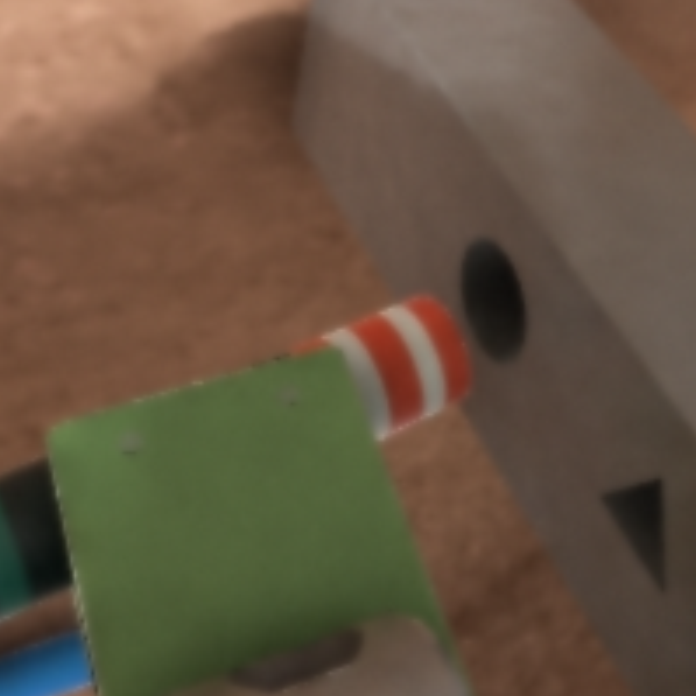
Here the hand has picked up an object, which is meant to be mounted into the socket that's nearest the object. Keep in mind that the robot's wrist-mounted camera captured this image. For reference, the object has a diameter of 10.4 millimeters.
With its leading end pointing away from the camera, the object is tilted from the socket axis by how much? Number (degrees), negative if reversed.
-4

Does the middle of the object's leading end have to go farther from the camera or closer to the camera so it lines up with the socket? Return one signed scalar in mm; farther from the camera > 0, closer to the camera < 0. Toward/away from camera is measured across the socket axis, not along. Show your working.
Leading end at (454, 341), socket at (492, 300)
Gap along the axis ≈ 6.7 mm
Pushed straight in, it lands at (515, 325)
Its miss has a component of 16.7 px closer to the camera
Scale that way ≈ 4.87 px/mm
Offset = 16.7 / 4.87 = 3.4 mm
So: +3.4

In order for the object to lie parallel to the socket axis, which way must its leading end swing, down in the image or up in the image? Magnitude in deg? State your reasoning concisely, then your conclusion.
Leading end at (454, 341)
30 mm back along its center line: (140, 482)
If it were straight, that would be at (129, 428)
The difference has a component of 56.5 px down in the image
At about 12.52 px/mm, that's 56.5 / 12.52 = 4.5 mm
Its back end leans asin(4.5 / 30) = 9° that way, so its leading end points up in the image
So: 9° down
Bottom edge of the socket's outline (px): (507, 364)
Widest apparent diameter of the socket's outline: 129 px
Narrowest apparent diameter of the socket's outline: 60 px
